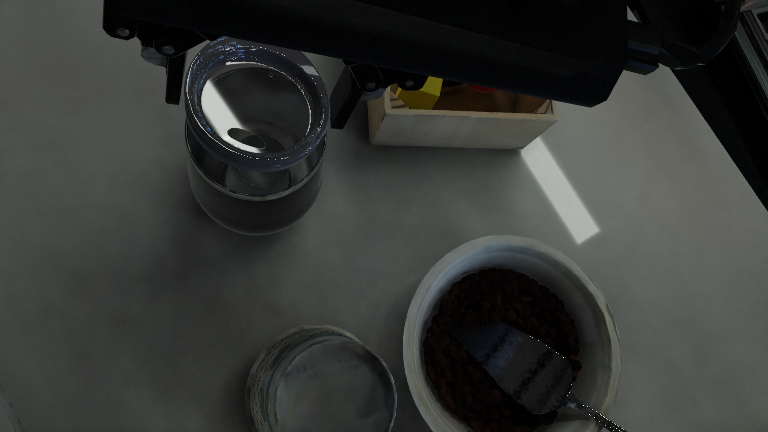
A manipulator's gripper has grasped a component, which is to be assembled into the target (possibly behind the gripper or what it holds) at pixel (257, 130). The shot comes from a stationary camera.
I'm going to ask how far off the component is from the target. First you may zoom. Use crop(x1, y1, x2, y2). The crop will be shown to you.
crop(150, 20, 390, 260)
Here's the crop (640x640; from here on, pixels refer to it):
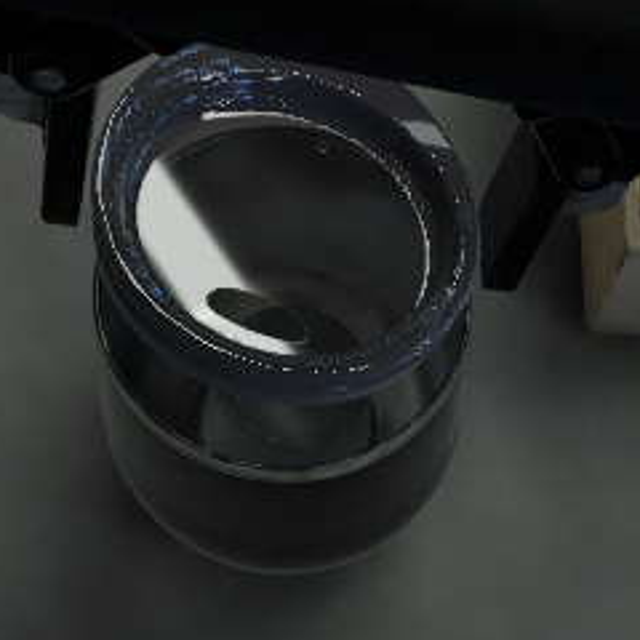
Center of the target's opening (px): (286, 294)
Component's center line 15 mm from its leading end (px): (295, 209)
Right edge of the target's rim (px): (465, 300)
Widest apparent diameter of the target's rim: 367 px
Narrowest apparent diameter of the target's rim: 331 px
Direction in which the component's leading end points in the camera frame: [-0.36, 0.42, 0.83]
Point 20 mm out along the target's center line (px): (286, 257)
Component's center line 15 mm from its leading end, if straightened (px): (281, 221)
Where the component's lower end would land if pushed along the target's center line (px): (281, 274)
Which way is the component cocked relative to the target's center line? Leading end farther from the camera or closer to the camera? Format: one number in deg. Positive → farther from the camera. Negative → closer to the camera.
-11
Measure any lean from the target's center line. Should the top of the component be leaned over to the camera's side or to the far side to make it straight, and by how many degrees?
To the camera's side, 11 degrees.
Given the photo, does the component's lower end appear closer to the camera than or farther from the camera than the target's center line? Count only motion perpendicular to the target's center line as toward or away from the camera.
Farther
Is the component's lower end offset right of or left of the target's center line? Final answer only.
Left
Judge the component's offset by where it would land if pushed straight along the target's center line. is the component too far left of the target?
yes
